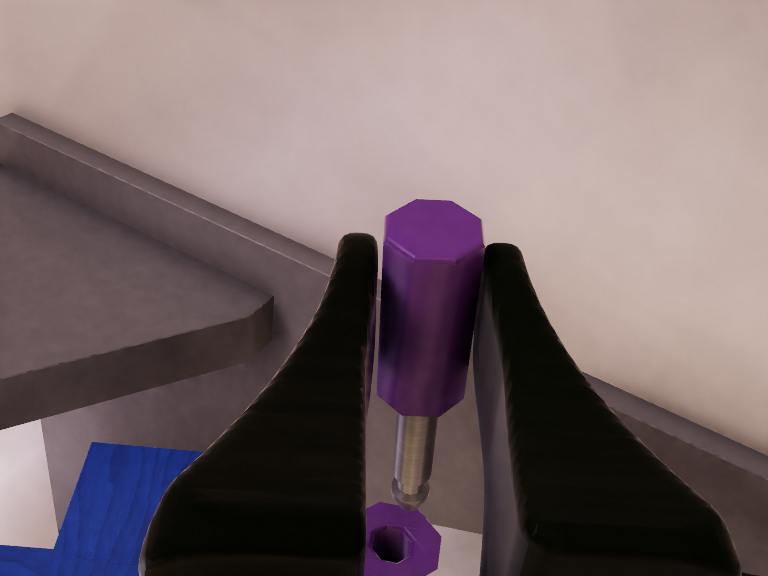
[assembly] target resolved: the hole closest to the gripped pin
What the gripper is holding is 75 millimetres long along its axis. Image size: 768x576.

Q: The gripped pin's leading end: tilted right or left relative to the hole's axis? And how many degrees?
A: Right, 3°

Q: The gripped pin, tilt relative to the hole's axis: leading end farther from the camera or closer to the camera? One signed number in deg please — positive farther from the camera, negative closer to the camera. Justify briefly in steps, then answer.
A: If it were straight, the gripped pin would be seen about 41° from end-on
It's seen about 35° from end-on
Its back end leans 41 - 35 = 6° closer to the camera, so its leading end points farther from the camera
Answer: +6

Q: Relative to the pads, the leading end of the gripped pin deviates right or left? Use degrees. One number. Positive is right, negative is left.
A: 0

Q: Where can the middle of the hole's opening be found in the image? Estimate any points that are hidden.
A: (392,543)

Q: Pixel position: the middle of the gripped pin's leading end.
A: (409,503)

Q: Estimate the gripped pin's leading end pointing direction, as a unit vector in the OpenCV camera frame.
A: [-0.04, 0.74, 0.67]

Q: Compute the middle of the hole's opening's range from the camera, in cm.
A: 21.0 cm

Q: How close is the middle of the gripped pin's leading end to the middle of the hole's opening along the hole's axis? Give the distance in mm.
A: 14.0 mm

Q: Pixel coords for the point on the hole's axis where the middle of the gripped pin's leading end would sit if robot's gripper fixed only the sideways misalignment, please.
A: (399,502)

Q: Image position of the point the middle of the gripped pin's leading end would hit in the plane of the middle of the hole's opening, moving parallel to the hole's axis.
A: (400,545)
